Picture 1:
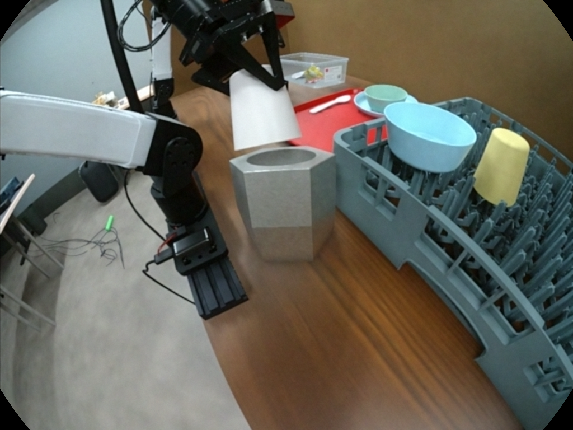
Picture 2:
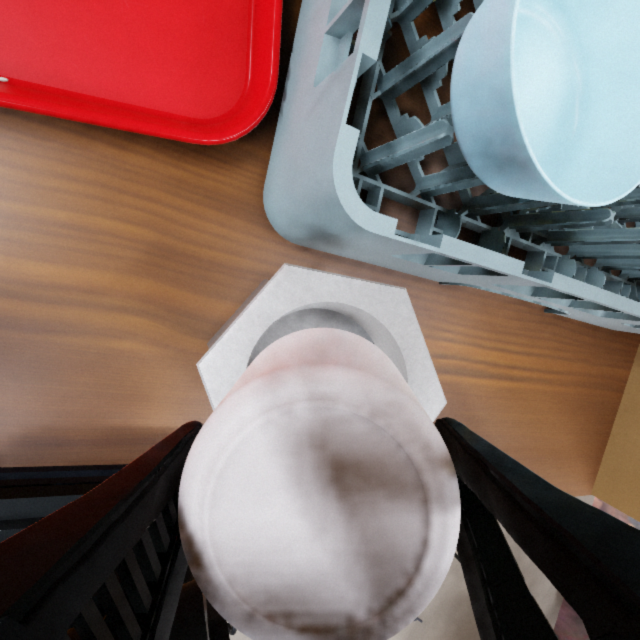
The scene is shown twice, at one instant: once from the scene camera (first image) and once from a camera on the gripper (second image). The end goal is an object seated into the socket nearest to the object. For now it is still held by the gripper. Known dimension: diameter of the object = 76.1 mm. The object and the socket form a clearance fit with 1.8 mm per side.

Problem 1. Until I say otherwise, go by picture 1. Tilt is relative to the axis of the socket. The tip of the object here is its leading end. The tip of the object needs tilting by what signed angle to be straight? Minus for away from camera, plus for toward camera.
-9°

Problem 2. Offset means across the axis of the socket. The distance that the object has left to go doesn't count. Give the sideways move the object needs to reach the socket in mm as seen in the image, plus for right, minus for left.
+12.9 mm

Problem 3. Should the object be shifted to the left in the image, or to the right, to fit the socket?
It should be shifted to the right.

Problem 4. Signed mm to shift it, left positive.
-12.9 mm

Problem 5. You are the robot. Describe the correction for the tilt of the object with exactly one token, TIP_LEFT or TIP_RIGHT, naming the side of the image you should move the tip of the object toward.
TIP_LEFT
